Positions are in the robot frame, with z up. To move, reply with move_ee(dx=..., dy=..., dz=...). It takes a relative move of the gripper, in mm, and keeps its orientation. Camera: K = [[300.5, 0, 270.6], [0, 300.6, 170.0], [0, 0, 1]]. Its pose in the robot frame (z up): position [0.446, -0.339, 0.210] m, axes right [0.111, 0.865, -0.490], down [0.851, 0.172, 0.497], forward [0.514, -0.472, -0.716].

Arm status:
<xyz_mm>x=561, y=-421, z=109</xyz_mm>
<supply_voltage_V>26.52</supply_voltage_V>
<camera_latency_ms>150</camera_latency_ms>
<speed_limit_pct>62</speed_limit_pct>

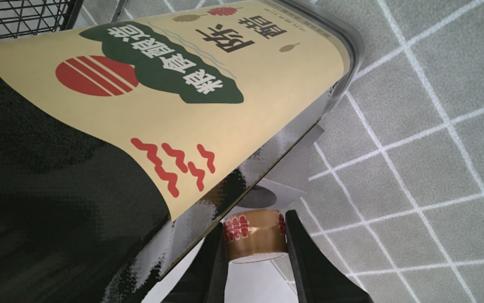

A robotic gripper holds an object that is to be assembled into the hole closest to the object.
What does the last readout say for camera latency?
150 ms
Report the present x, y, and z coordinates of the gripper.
x=561, y=-421, z=109
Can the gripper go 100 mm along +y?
move_ee(dx=0, dy=100, dz=0)
